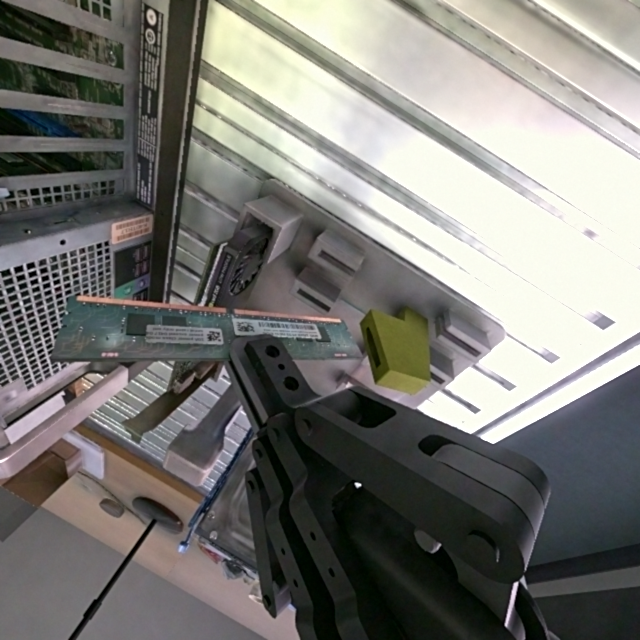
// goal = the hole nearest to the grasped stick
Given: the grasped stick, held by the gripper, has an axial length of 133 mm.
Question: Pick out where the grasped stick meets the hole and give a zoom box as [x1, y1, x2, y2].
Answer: [130, 170, 430, 470]
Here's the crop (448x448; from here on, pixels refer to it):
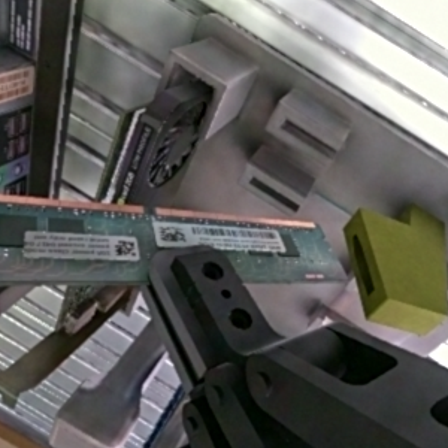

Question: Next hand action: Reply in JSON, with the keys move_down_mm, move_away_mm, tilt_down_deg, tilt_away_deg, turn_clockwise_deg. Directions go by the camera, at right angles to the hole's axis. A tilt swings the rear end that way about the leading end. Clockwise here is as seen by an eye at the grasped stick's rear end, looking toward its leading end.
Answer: {"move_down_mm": 0.6, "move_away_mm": 0.4, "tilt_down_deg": -12, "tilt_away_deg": 13, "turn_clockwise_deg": 0}

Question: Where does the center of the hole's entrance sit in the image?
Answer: (361, 262)

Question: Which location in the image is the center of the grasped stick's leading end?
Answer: (332, 251)

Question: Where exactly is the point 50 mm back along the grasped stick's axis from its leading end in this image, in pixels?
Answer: (220, 246)

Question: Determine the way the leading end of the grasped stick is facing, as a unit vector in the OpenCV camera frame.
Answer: [0.83, 0.07, 0.55]

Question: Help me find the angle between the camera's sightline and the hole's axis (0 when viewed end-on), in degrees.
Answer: 58 deg

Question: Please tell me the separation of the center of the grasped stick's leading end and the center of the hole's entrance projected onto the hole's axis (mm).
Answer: 15.1 mm

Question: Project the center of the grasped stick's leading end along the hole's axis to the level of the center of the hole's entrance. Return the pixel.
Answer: (362, 261)
